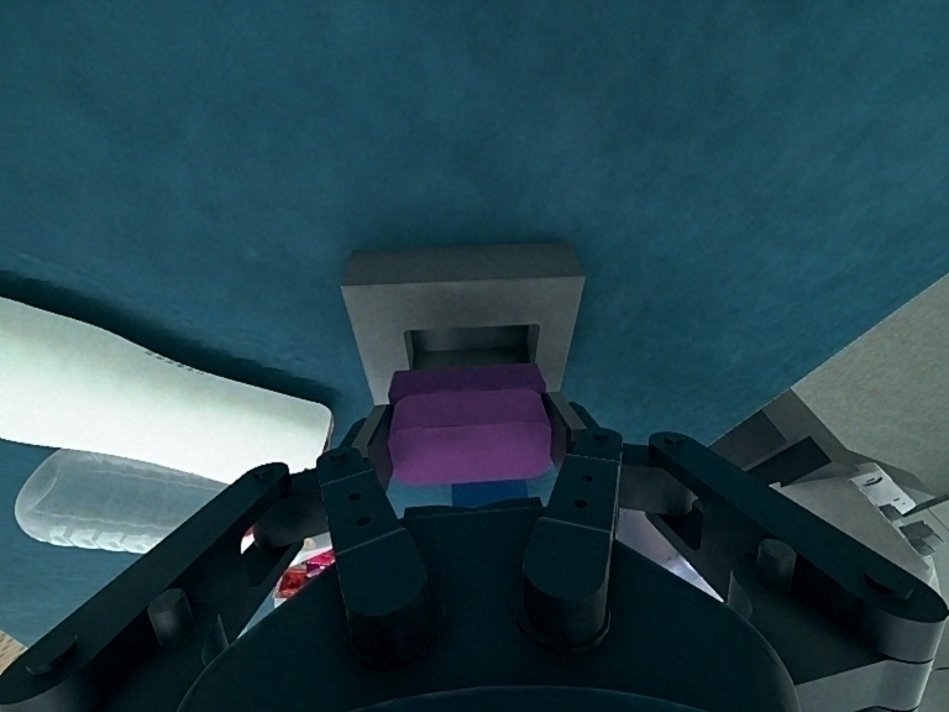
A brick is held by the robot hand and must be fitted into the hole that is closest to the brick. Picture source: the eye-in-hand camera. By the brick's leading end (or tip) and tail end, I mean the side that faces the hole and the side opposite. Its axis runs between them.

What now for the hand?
Swing the brick's tail end 14° further from the camera, pivoting on its leading end. Shift the brick 4.4 mm to the right. Then slide it straight in.

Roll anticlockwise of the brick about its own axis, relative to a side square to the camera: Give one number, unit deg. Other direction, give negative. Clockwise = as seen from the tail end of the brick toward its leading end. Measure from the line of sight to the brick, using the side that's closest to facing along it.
-1

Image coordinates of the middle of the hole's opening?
(472, 353)

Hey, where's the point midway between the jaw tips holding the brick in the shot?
(469, 422)

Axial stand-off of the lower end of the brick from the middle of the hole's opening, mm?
29.8 mm

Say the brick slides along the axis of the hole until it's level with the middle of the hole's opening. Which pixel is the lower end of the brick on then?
(464, 353)

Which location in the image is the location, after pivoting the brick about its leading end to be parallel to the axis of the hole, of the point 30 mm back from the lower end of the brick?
(471, 452)
